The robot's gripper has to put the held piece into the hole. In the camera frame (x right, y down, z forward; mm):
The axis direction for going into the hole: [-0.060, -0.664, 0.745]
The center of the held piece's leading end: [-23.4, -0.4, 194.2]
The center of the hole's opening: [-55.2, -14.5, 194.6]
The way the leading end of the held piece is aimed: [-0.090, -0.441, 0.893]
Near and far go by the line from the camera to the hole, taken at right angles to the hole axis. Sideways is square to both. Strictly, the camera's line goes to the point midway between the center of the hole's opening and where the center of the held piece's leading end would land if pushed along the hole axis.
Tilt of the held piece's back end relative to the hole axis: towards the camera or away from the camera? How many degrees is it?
towards, 15 degrees

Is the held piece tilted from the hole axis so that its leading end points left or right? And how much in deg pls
right, 2 degrees

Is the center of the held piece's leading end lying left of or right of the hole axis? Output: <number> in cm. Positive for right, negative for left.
3.28

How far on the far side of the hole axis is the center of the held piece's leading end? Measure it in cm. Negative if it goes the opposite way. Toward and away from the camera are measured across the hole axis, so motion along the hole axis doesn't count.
0.25
